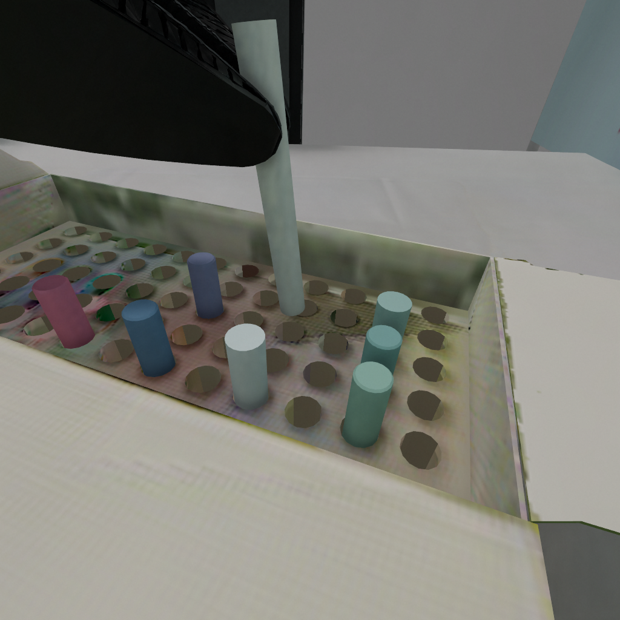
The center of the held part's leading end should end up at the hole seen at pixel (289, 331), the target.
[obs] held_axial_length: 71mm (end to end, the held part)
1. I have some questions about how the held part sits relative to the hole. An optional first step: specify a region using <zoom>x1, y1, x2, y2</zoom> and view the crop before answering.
<zoom>190, 230, 330, 370</zoom>
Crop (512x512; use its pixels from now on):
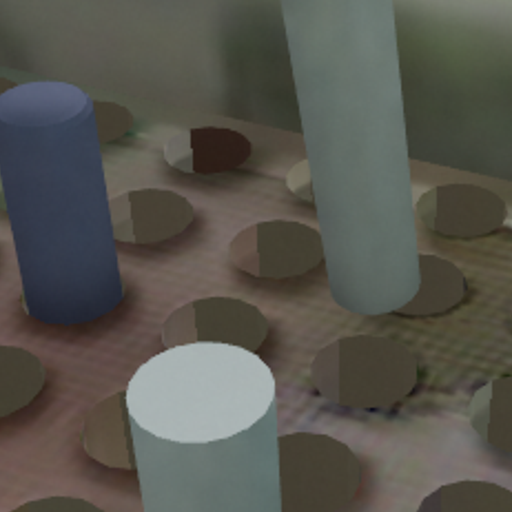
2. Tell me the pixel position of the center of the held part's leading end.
[375, 289]
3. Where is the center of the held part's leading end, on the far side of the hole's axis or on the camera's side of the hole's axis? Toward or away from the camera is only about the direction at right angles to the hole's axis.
Far side
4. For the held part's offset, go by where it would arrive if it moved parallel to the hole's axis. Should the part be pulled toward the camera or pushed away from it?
pulled
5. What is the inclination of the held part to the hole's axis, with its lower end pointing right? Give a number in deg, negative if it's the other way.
7
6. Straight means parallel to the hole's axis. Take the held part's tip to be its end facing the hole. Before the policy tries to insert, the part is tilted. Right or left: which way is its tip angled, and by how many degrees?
Right, 7 degrees
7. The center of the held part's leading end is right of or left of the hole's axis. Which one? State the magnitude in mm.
0.9 mm right
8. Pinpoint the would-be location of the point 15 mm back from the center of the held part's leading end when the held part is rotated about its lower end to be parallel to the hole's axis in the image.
[377, 142]
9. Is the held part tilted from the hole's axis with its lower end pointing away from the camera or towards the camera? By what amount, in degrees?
0°
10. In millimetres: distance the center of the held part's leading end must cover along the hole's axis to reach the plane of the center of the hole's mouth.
0.8 mm
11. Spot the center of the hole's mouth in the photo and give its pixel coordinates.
[364, 370]
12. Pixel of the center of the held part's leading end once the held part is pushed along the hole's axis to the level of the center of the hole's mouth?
[375, 296]
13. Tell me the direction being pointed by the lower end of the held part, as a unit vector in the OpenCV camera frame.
[0.07, 0.78, 0.63]
